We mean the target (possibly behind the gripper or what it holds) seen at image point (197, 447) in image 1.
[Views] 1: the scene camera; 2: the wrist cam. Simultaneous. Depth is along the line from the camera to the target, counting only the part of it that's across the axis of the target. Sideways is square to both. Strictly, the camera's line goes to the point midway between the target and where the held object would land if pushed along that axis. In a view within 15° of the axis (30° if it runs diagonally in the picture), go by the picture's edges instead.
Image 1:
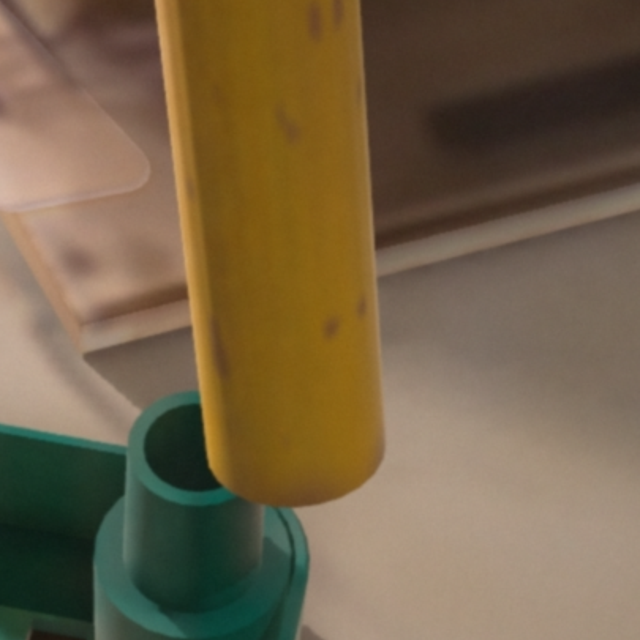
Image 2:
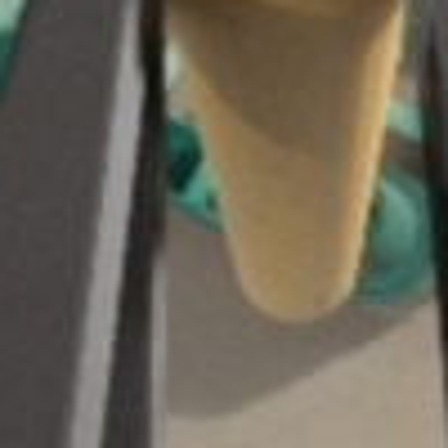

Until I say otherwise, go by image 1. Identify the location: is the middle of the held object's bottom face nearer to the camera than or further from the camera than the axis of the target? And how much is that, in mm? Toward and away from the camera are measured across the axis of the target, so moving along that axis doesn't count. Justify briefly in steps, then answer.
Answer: Image 1: leading end at [296, 447], target at [197, 447]
Image 2: leading end at [296, 262], target at [341, 210]
Let g be the gap along the axis, d the offset away from image 1's camera, and s the offset to the right in image 1
s ≈ 10.9 mm
In image 1 it looks 0.5 mm out along the axis: 0.57 g + 0.82 d - 0.03 s = 0.5
In image 2 it looks 1.7 mm out along the axis: 0.29 g - 0.94 d - 0.18 s = 1.7
Solving: g = 4.9 mm, d = -2.4 mm
Final answer: nearer, 2.4 mm

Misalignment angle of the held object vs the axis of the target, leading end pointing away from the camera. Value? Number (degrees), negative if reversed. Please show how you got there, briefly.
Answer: If it were straight, the held object would be seen about 35° from end-on
It's seen about 49° from end-on
Its tail end leans 49 - 35 = 14° further from the camera, so its leading end points nearer to the camera
Final answer: -14

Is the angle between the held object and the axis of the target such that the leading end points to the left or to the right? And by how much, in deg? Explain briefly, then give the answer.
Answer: Leading end at [296, 447]
50 mm back along its center line: [262, 63]
If it were straight, that would be at [324, 147]
The difference has a component of 66.0 px to the left
At about 10.39 px/mm, that's 66.0 / 10.39 = 6.4 mm
Its tail end leans asin(6.4 / 50) = 7° that way, so its leading end points to the right
Final answer: right, 7°
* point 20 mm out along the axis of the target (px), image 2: [309, 190]
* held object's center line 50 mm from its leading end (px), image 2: [294, 205]
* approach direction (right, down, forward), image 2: [0.38, 0.34, 0.86]
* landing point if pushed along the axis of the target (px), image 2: [304, 266]
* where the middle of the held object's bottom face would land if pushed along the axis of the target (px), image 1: [294, 471]
